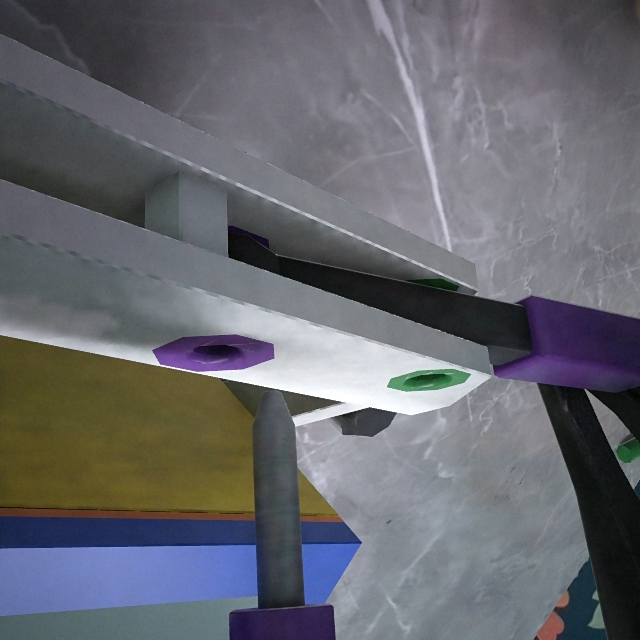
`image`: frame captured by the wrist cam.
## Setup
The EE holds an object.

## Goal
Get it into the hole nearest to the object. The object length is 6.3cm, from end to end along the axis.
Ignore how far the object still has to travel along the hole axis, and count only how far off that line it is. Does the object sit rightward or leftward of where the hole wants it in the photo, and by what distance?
Rightward, 7.8 mm
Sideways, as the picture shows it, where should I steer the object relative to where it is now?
Further left
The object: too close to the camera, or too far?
Too close
